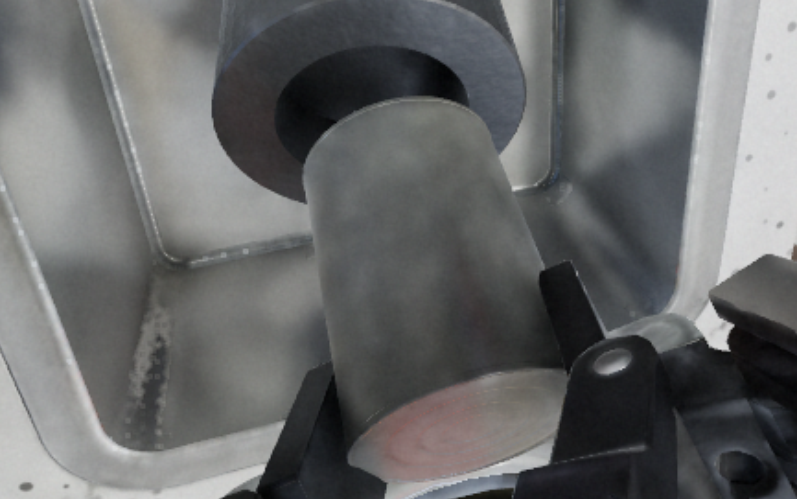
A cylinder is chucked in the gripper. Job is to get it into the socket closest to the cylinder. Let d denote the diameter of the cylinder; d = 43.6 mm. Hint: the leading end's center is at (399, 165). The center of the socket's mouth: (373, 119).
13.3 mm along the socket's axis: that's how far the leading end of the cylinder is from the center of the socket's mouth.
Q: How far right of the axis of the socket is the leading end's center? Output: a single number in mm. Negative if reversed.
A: 5

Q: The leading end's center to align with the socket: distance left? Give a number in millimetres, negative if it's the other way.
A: 5

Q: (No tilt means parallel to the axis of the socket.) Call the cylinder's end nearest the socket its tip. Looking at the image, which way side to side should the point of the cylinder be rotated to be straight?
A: Right

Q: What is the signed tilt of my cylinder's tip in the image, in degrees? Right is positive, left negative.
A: -7°
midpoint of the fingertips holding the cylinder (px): (457, 346)
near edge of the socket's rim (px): (363, 46)
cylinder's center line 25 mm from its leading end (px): (425, 257)
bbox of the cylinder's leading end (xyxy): [302, 95, 491, 224]
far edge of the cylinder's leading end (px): (404, 220)
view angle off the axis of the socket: 47°
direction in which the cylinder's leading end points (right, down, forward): [-0.24, -0.70, 0.68]
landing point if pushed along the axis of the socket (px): (393, 122)
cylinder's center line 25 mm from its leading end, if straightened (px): (411, 260)
